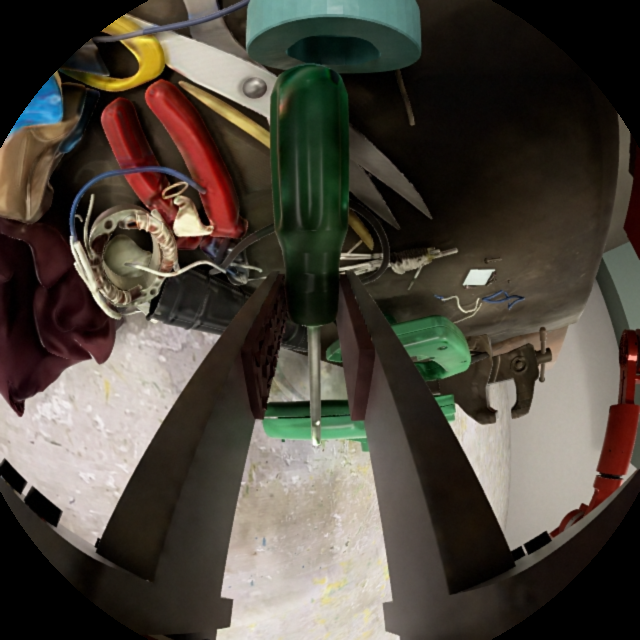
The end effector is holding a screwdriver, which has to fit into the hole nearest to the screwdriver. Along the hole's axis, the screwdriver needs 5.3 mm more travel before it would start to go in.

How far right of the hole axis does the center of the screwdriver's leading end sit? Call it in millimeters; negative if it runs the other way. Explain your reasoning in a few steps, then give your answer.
Leading end at [309, 71], hole at [333, 52]
Gap along the axis ≈ 5.3 mm
Pushed straight in, it lands at [309, 59]
Its miss has a component of 24.3 px left
Scale that way ≈ 2.89 px/mm
Offset = 24.3 / 2.89 = 8.4 mm
So: -8.4
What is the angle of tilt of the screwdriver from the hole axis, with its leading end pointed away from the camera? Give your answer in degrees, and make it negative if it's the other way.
17
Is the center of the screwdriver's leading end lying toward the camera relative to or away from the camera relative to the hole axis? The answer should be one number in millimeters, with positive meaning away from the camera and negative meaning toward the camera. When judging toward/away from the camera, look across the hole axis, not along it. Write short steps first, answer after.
Leading end at [309, 71], hole at [333, 52]
Gap along the axis ≈ 5.3 mm
Pushed straight in, it lands at [309, 59]
Its miss has a component of 7.8 px away from the camera
Scale that way ≈ 0.88 px/mm
Offset = 7.8 / 0.88 = 8.9 mm
So: 8.9
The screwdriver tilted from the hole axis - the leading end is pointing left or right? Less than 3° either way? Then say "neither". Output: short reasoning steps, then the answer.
Leading end at [309, 71]
50 mm back along its center line: [310, 191]
If it were straight, that would be at [309, 190]
The difference has a component of 2.4 px right
At about 2.72 px/mm, that's 2.4 / 2.72 = 0.9 mm
Its tail end leans asin(0.9 / 50) = 1° that way, so its leading end points left
So: neither
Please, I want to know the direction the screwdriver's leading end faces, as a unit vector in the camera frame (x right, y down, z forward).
[-0.01, -0.93, -0.38]
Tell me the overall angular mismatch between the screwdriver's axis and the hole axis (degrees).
17°
